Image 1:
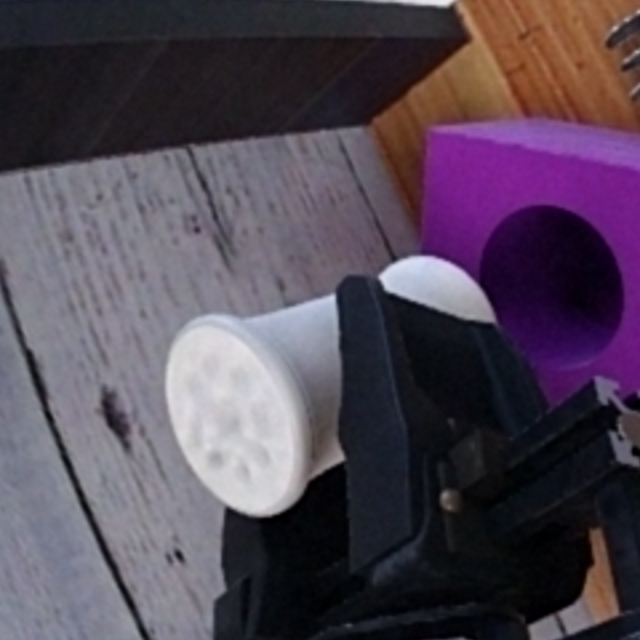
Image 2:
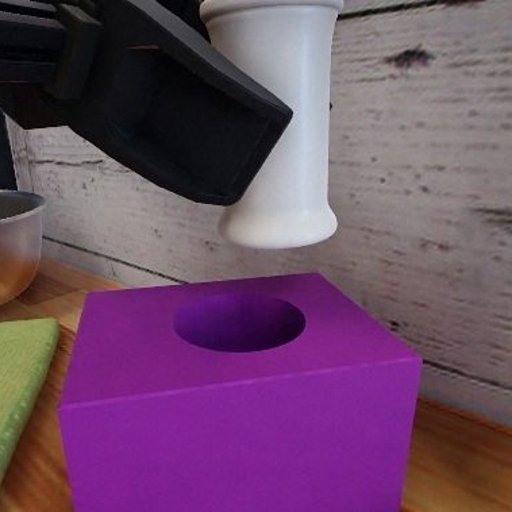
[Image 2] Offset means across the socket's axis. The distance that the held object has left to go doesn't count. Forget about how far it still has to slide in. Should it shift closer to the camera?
Yes

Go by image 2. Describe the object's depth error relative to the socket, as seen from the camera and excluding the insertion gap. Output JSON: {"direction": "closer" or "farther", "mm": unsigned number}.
{"direction": "farther", "mm": 11}

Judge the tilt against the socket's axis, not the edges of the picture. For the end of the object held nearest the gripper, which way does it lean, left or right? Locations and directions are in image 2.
left

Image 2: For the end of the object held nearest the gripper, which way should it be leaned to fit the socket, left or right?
right

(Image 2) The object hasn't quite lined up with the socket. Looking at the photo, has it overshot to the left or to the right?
It has overshot to the right.

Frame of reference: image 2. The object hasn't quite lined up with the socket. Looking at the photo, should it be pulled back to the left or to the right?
It should be pulled back to the left.

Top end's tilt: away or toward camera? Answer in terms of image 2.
toward

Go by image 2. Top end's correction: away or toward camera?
away
